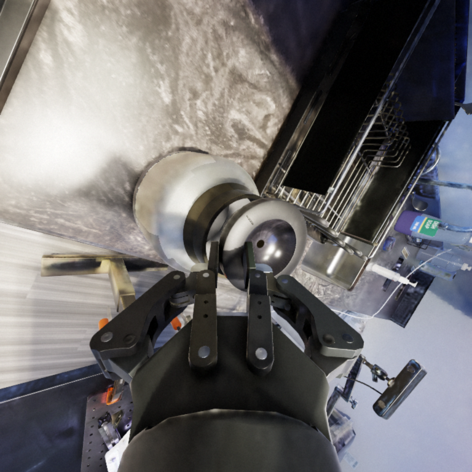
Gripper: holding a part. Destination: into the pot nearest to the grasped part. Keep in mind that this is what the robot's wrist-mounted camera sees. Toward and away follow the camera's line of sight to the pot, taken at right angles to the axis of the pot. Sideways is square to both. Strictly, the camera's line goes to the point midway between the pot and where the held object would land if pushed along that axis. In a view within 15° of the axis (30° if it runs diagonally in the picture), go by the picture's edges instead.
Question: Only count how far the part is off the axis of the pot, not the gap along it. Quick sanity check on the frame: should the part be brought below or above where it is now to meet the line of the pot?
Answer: Below

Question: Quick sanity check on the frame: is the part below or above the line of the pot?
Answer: Above

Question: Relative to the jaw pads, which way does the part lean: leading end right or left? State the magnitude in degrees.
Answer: Left, 25°

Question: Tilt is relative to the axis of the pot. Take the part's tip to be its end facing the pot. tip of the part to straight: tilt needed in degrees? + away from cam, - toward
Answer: -9°

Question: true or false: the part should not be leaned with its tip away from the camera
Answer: true

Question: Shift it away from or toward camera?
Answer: Away
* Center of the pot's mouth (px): (243, 239)
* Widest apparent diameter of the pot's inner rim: 83 px
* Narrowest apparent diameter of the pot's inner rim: 60 px
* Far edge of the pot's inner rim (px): (266, 252)
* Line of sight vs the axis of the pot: 44°
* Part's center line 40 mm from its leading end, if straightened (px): (274, 250)
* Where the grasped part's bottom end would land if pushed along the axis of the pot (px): (243, 232)
